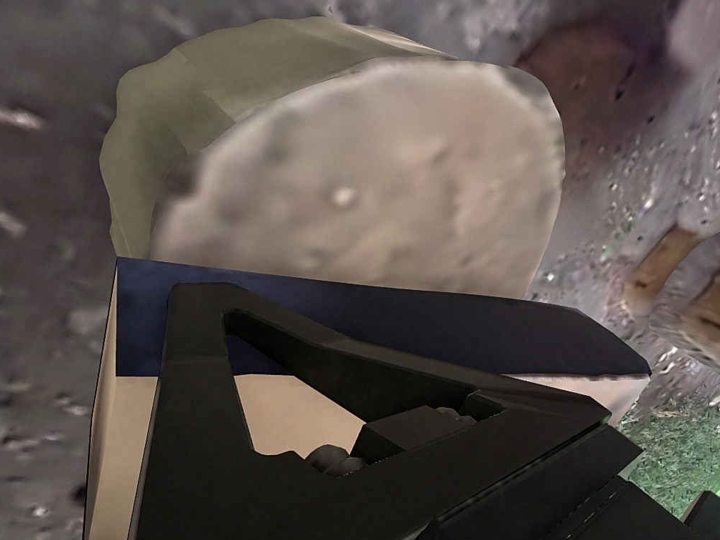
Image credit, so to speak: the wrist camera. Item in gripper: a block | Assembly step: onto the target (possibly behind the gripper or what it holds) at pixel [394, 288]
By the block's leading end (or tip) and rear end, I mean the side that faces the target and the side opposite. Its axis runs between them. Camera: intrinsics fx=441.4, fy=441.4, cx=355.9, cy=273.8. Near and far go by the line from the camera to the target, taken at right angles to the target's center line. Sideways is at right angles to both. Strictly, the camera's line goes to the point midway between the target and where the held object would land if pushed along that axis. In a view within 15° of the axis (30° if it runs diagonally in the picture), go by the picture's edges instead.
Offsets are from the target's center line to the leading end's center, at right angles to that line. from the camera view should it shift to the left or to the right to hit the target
to the right
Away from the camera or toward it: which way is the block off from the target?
away
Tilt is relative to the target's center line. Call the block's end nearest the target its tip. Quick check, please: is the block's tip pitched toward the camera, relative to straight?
No
